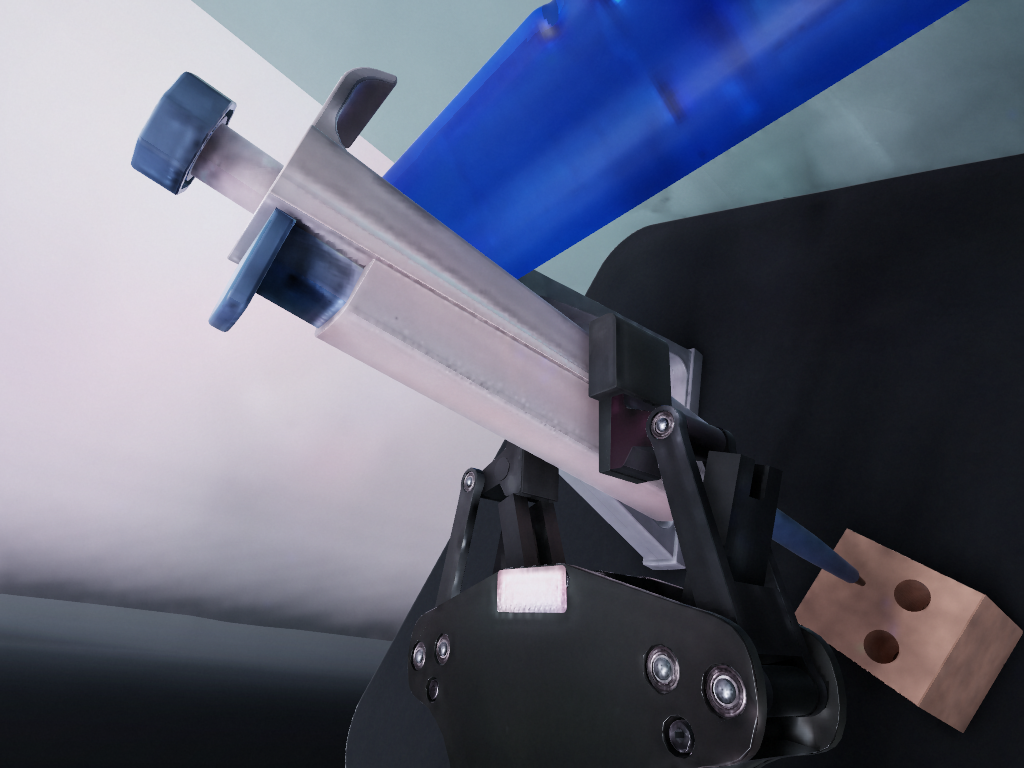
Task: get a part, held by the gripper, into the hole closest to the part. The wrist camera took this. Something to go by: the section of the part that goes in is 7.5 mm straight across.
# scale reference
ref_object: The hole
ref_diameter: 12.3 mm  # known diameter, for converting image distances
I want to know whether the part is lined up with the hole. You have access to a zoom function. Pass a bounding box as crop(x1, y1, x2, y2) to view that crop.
crop(790, 520, 940, 670)
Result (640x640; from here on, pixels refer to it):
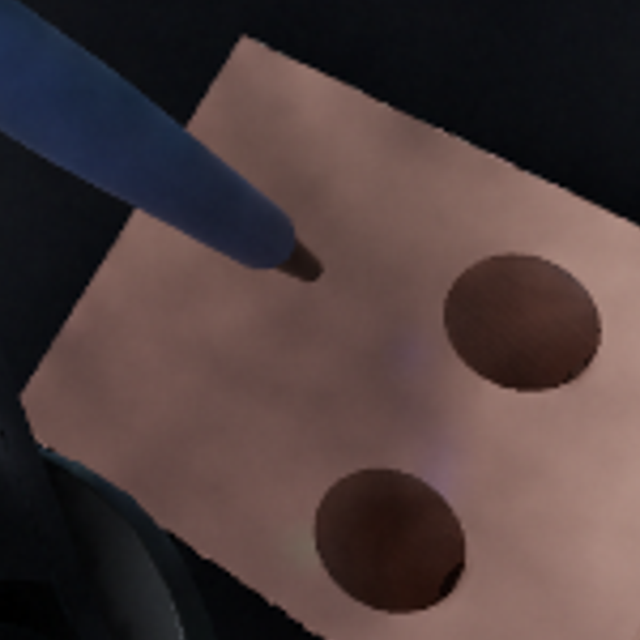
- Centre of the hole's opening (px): x=520, y=321
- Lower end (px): x=306, y=267
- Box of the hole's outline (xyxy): [443, 253, 600, 391]
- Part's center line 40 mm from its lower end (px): x=73, y=110
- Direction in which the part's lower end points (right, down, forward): [0.74, 0.47, 0.47]
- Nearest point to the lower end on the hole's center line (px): x=381, y=207
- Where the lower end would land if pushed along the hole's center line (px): x=449, y=376

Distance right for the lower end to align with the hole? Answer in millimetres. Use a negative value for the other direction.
+7.5

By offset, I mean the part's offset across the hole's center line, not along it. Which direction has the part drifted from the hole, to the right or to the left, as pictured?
It has drifted to the left.

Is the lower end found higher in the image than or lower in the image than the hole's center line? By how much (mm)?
Lower, 2.5 mm

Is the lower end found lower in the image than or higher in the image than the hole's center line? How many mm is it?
Lower, 2.5 mm
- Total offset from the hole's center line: 7.9 mm
